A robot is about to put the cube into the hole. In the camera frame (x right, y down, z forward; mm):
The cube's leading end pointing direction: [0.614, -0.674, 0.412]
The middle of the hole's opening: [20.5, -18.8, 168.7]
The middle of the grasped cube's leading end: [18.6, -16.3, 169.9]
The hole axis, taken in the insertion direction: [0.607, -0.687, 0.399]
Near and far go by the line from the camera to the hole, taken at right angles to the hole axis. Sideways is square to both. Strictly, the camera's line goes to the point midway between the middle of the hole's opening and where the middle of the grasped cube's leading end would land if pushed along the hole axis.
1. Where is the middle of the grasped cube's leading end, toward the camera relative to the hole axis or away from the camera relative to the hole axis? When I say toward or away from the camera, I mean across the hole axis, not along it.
Away

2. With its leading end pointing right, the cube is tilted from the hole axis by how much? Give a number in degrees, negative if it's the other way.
0.8

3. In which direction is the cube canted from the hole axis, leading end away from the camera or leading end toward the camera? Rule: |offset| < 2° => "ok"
ok
